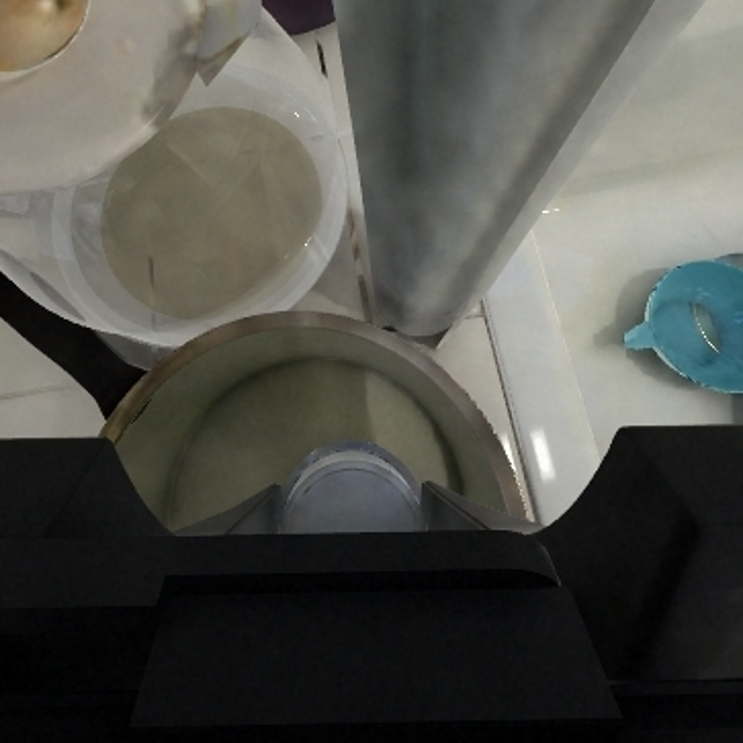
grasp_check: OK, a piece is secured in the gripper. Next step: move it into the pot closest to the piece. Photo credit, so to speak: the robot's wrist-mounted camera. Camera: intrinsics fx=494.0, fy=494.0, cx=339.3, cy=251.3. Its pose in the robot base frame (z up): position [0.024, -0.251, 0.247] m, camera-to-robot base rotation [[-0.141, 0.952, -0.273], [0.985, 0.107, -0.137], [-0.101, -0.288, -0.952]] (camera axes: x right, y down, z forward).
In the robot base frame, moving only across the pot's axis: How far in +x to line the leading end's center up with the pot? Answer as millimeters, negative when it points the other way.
+11.8
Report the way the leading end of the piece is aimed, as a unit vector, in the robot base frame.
[0.13, -0.07, -0.99]
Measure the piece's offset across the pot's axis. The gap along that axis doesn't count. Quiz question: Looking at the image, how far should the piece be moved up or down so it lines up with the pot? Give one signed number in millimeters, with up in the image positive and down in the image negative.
-8.7 mm
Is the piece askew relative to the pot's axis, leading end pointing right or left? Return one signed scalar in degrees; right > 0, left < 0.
-5
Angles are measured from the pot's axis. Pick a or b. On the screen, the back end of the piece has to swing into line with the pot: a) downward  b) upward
a
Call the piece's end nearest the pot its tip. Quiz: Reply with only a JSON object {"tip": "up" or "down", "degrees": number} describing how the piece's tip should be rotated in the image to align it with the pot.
{"tip": "up", "degrees": 7}
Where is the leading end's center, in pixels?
[351, 522]
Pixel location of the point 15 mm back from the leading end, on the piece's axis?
[351, 527]
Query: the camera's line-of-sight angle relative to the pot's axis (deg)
18
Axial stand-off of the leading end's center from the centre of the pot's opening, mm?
5.0 mm
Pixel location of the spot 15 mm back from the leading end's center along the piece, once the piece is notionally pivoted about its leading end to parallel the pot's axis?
[347, 534]
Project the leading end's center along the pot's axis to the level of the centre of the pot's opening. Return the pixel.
[352, 519]
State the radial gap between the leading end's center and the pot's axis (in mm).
24.2
